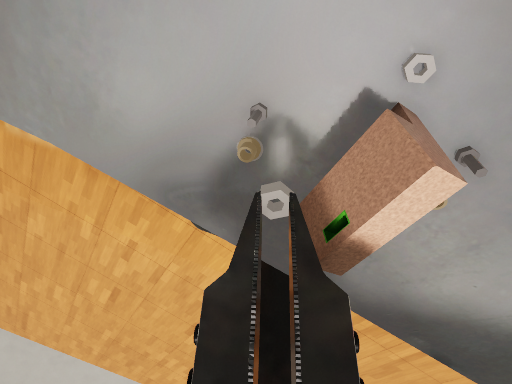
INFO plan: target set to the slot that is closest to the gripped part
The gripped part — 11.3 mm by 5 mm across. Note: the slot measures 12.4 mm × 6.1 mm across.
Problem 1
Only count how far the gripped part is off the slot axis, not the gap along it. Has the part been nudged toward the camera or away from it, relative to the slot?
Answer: Toward it

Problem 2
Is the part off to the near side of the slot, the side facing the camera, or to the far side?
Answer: near

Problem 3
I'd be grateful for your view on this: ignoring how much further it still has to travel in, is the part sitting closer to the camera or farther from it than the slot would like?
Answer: closer

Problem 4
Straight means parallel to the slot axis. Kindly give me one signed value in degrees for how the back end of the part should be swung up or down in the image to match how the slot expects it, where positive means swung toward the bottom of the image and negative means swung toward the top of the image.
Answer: +15°

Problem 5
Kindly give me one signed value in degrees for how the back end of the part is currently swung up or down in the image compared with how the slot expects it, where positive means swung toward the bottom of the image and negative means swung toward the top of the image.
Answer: -15°

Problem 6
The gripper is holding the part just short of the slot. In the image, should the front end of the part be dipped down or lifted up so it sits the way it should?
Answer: up
